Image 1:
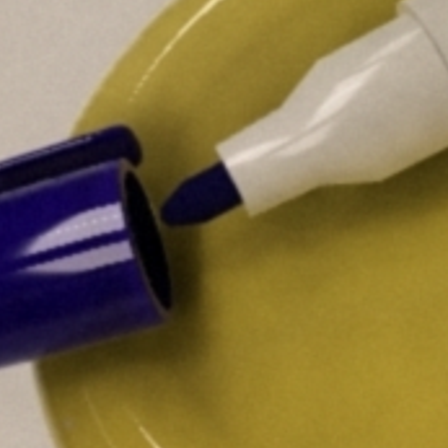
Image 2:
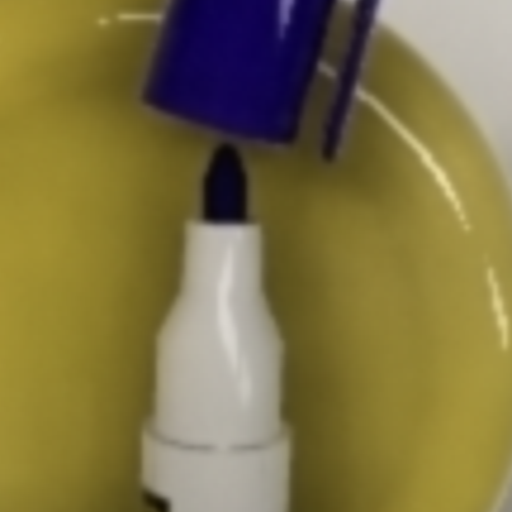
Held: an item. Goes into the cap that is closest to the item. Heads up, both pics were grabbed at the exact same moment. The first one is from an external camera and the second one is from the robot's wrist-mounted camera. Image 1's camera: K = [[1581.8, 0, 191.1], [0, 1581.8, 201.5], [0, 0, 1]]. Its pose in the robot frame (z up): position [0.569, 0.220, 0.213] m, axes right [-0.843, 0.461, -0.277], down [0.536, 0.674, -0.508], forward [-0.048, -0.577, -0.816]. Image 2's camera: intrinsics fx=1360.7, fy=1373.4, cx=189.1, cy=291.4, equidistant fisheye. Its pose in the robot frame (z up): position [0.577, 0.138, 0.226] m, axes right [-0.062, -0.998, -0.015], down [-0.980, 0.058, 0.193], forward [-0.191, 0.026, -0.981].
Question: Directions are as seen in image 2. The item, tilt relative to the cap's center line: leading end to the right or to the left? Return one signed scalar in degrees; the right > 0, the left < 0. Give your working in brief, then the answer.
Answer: Leading end at [226, 142]
30 mm back along its center line: [216, 441]
If it were straight, that would be at [142, 430]
The difference has a component of 74.4 px to the right
At about 9.89 px/mm, that's 74.4 / 9.89 = 7.5 mm
Its rear end leans asin(7.5 / 30) = 14° that way, so its leading end points to the left
Answer: -14
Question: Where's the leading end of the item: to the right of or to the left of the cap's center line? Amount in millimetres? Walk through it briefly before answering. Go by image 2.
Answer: Leading end at [226, 142], cap at [215, 123]
Gap along the axis ≈ 1.4 mm
Pushed straight in, it lands at [230, 128]
Its miss has a component of 16.3 px to the right
Scale that way ≈ 10.35 px/mm
Offset = 16.3 / 10.35 = 1.6 mm
Answer: right, 1.6 mm
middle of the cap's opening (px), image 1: [148, 240]
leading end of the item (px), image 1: [159, 220]
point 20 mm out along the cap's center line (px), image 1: [360, 179]
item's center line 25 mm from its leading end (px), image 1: [402, 92]
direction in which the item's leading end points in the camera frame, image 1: [-0.89, 0.46, -0.01]
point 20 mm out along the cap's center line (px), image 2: [158, 319]
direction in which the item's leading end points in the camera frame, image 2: [0.03, -0.98, -0.21]
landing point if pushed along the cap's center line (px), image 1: [145, 224]
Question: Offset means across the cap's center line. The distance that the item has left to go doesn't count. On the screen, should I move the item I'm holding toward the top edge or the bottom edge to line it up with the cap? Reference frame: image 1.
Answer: bottom
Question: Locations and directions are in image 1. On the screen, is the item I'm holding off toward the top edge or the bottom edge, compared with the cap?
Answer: top
